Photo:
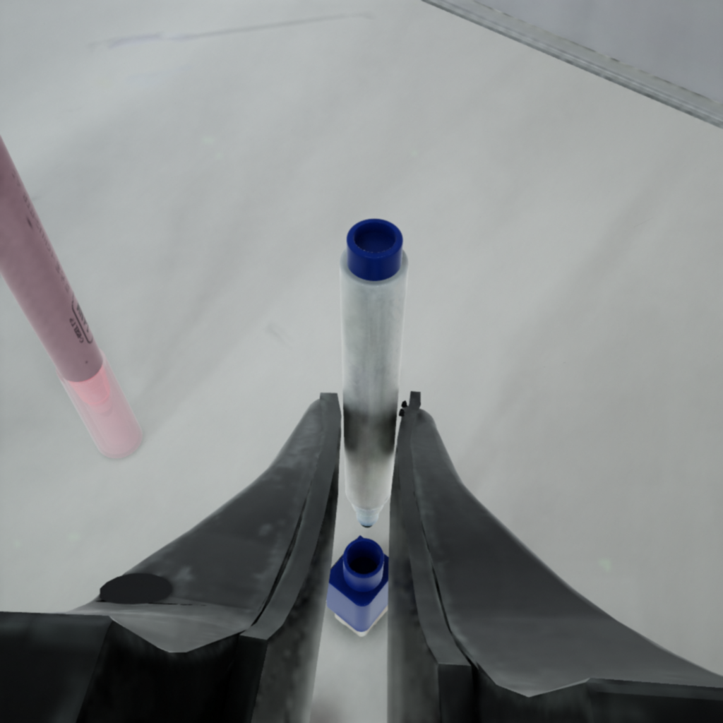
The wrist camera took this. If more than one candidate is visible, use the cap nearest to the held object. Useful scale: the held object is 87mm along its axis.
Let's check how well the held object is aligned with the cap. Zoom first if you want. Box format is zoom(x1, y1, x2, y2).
zoom(250, 450, 430, 630)
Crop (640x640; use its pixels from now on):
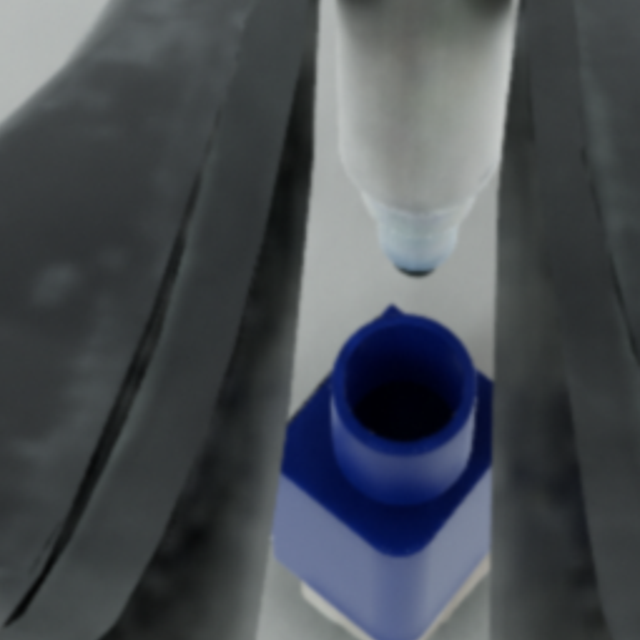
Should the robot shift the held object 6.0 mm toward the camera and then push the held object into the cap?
No. Tilt the held object's back end 4° toward the camera, pivoting on its bottom. Then make that move, and slide it straight in.
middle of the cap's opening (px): (403, 382)
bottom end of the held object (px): (416, 261)
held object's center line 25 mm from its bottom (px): (422, 59)
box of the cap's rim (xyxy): [344, 324, 464, 440]
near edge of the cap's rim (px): (401, 441)
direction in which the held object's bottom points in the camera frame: [-0.01, 0.60, 0.80]
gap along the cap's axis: 4.6 mm
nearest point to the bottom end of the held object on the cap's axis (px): (404, 356)
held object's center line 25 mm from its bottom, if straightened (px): (423, 87)
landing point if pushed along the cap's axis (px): (415, 288)
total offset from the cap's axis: 6.1 mm
